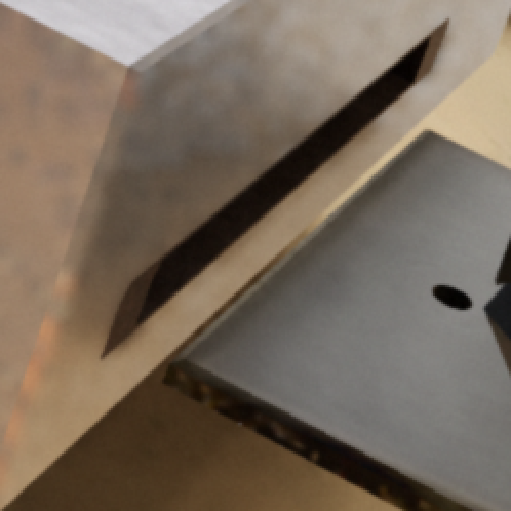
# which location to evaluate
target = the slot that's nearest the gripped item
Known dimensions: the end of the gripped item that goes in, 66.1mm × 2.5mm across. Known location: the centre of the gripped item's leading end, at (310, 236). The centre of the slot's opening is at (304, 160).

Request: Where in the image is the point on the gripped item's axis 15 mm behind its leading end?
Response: (452, 309)

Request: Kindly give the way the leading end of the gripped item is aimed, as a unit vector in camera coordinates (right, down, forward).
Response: [-0.87, -0.44, 0.23]

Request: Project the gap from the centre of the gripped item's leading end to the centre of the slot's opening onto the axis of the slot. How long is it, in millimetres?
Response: 3.8 mm

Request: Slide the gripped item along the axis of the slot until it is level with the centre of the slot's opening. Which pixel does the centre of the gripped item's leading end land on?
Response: (274, 217)

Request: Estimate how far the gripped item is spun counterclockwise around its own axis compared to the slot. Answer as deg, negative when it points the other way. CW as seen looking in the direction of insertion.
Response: -0.9

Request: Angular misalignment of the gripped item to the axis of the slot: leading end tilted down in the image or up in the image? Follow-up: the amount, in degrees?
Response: Up, 0.2 degrees
